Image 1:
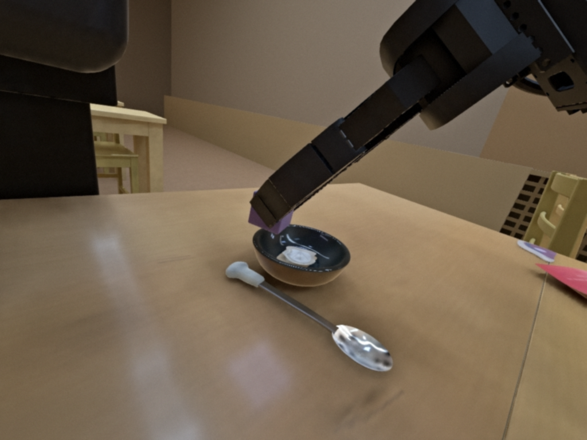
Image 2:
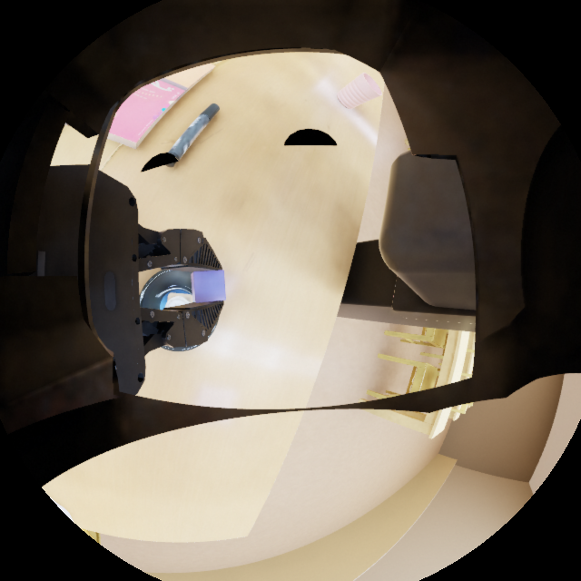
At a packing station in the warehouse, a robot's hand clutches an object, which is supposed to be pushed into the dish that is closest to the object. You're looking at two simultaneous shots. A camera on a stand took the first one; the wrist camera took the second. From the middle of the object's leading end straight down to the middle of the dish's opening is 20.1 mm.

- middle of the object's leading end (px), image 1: [269, 223]
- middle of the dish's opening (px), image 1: [302, 243]
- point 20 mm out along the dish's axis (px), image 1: [306, 224]
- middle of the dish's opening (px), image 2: [179, 310]
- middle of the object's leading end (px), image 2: [205, 286]
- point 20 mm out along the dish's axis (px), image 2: [181, 311]
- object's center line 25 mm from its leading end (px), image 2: [209, 286]
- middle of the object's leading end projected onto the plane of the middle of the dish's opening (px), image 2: [201, 286]
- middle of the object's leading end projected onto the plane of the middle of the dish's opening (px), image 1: [266, 243]
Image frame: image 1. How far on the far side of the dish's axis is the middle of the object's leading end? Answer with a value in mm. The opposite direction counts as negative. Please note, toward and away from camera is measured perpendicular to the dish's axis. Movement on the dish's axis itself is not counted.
-14
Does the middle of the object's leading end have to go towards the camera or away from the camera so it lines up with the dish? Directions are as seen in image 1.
away
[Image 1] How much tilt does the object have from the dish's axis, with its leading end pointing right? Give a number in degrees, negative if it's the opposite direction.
-4
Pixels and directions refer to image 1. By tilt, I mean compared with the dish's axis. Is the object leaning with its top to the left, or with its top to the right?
Top to the right
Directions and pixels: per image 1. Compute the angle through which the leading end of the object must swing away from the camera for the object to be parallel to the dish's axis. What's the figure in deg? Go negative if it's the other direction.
-2
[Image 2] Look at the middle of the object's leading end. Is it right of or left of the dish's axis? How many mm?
right, 25 mm
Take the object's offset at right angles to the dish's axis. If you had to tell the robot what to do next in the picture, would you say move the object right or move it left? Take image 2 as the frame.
I'd say move it left.
